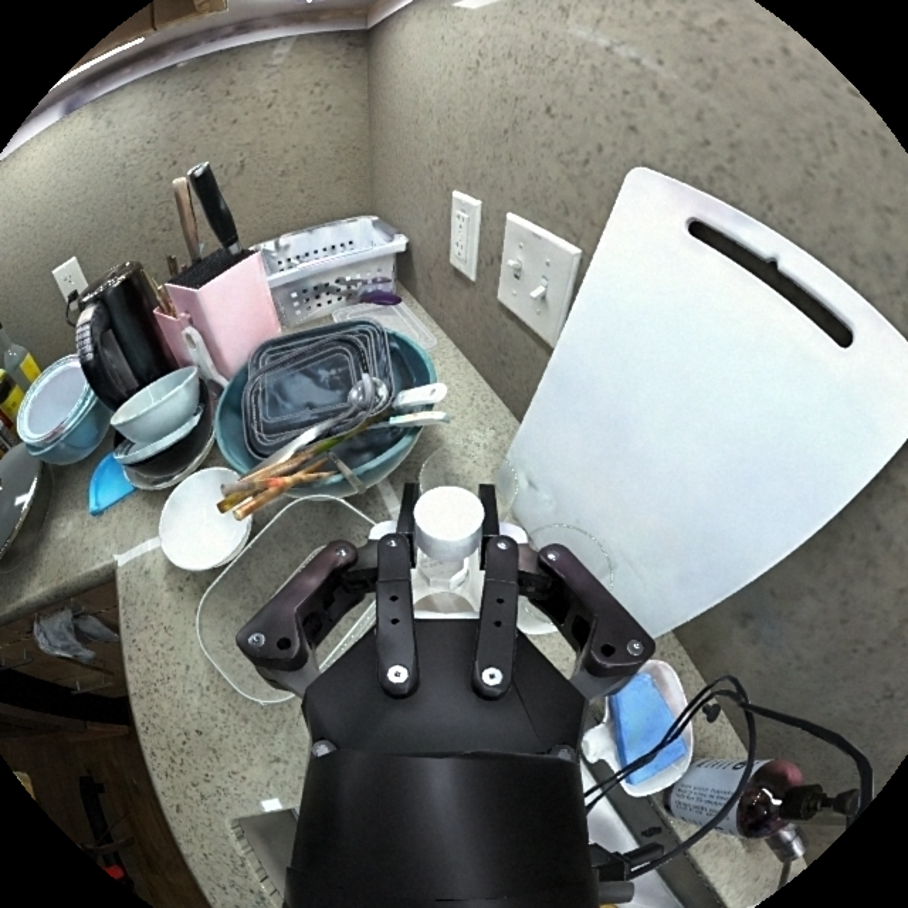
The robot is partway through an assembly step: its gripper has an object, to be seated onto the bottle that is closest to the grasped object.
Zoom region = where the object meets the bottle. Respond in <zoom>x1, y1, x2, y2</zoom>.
<zoom>390, 480, 540, 630</zoom>
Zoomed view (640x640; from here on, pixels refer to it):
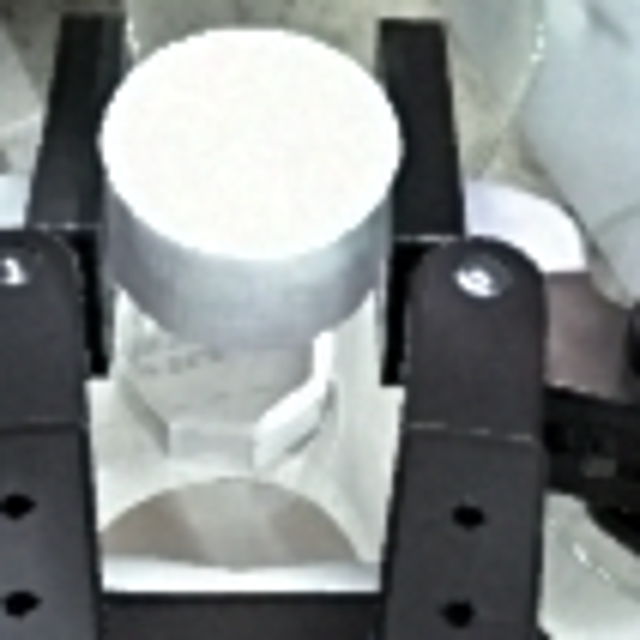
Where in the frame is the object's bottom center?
(247, 233)
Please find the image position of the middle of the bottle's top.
(226, 334)
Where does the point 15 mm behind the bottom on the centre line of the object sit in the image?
(250, 147)
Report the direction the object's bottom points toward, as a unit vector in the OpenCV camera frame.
[-0.03, 0.74, 0.67]
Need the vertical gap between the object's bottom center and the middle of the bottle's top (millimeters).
11 mm
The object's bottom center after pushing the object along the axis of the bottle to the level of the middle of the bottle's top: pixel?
(245, 273)
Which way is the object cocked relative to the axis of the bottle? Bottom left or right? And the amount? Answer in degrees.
Right, 1 degree
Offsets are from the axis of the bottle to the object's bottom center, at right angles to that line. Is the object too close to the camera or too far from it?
Too far
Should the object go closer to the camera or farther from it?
Closer
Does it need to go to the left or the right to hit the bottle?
left
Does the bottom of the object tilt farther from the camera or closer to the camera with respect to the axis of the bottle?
Closer
